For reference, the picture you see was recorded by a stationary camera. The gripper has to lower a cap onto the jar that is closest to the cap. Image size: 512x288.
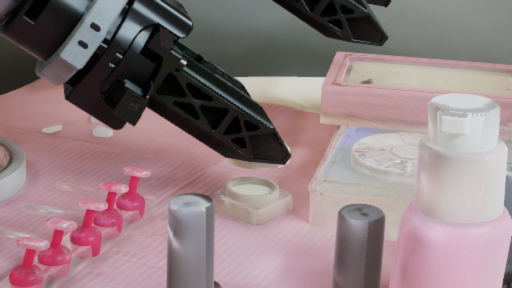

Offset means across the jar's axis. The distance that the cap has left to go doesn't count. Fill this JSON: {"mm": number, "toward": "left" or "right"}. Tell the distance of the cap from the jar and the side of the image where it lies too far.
{"mm": 2.2, "toward": "right"}
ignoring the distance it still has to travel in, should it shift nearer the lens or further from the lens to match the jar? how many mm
nearer the lens, 8.5 mm
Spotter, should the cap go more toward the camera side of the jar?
Yes
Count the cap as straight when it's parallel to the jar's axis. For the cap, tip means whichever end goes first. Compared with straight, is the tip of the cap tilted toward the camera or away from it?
The tip is tilted 2° toward the camera.
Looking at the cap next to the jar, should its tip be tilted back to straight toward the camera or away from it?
Its tip should be tilted back away from the camera.
